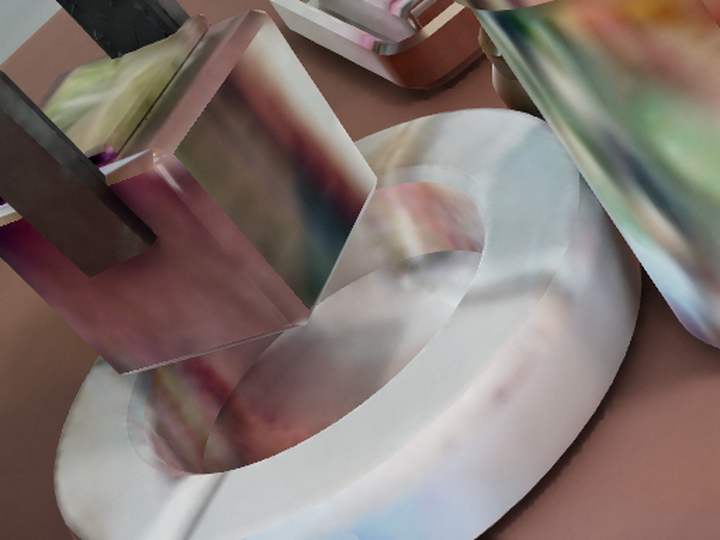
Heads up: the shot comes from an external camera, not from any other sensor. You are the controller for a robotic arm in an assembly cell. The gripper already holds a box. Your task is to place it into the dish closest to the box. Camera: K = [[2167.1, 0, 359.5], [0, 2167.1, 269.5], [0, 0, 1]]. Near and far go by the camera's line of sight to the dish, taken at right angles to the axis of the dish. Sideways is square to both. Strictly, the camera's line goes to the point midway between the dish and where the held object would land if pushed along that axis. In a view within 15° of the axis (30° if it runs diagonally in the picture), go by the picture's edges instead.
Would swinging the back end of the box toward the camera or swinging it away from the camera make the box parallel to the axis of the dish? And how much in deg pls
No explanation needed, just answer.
2.1 degrees toward
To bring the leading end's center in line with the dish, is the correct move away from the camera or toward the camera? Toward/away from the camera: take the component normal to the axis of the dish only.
Toward
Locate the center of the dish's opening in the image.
(303,313)
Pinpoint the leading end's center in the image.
(253,287)
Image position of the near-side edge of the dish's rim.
(370,396)
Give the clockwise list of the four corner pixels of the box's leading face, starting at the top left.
(205,250), (382,193), (309,328), (126,379)
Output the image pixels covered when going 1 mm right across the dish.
4.0
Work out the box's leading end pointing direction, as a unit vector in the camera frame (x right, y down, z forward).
[0.55, 0.72, 0.42]
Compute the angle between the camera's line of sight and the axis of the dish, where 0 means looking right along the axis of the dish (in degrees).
63.2
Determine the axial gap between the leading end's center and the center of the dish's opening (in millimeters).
11.6
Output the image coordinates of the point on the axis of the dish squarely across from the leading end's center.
(277,280)
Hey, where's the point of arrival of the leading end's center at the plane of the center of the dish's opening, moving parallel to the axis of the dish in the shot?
(279,320)
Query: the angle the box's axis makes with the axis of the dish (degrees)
2.1
